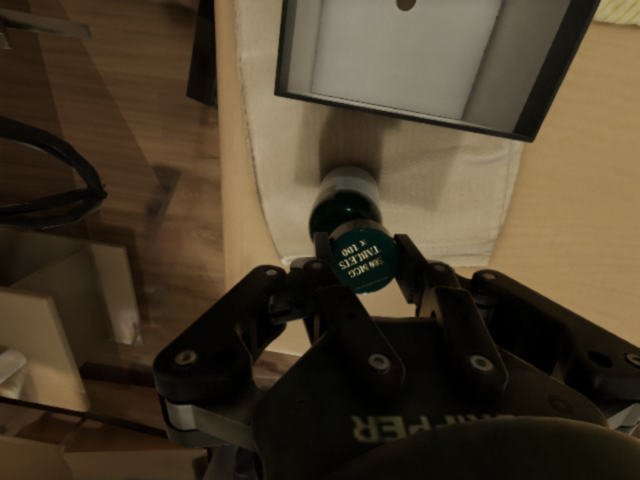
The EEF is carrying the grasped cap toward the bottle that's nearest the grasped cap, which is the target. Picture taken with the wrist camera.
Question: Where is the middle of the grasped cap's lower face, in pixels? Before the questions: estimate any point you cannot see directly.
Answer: (359, 252)
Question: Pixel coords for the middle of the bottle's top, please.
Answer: (343, 244)
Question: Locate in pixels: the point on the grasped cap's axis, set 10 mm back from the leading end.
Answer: (362, 260)
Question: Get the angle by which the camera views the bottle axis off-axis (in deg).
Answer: 27°
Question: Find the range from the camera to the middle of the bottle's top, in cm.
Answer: 18.0 cm
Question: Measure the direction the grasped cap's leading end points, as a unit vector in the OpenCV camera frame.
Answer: [0.00, -0.40, 0.91]
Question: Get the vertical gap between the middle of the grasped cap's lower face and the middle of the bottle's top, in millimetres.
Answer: 7.6 mm
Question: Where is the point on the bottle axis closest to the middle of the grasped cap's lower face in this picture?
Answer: (342, 250)
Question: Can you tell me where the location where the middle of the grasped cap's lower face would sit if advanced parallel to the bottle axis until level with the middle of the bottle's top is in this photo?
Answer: (359, 245)
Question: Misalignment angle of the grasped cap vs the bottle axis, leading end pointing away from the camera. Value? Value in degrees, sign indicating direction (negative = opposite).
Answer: 2
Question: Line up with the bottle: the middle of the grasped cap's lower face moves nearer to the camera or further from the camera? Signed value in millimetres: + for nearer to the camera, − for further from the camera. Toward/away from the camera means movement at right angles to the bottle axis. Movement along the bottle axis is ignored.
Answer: 0.2
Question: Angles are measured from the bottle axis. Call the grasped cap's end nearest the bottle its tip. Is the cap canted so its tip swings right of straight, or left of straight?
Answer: Left
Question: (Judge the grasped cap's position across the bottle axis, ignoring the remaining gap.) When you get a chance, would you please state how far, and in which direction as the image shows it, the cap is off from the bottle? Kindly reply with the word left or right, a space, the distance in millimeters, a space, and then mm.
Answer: right 9.7 mm
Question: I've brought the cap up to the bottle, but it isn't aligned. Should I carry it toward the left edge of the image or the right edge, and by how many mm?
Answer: The left edge, 9.7 mm
